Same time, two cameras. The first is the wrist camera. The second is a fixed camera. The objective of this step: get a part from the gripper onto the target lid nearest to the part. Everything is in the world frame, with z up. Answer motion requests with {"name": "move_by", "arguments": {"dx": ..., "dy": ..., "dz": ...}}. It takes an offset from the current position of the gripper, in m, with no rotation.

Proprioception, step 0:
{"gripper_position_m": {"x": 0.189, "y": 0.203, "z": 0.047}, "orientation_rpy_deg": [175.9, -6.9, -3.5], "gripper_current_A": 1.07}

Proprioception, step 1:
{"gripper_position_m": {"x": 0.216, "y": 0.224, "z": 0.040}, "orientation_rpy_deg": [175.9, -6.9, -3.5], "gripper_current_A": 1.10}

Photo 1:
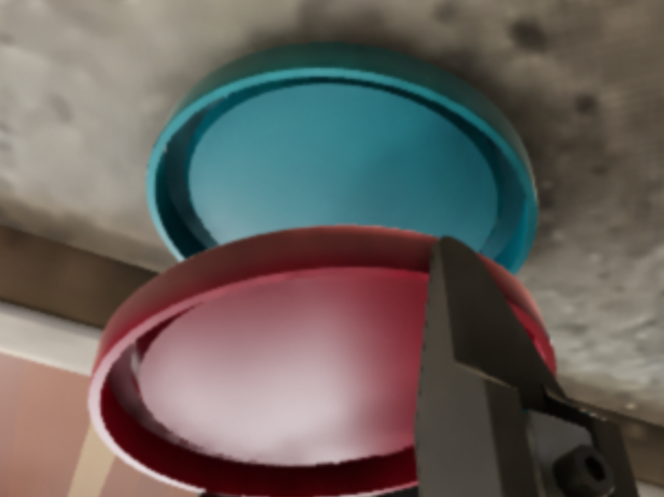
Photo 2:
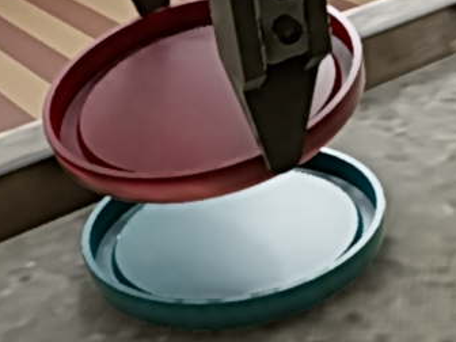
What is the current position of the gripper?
{"x": 0.216, "y": 0.224, "z": 0.040}
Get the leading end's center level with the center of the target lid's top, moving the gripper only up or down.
{"name": "move_by", "arguments": {"dx": 0.000, "dy": 0.000, "dz": -0.034}}
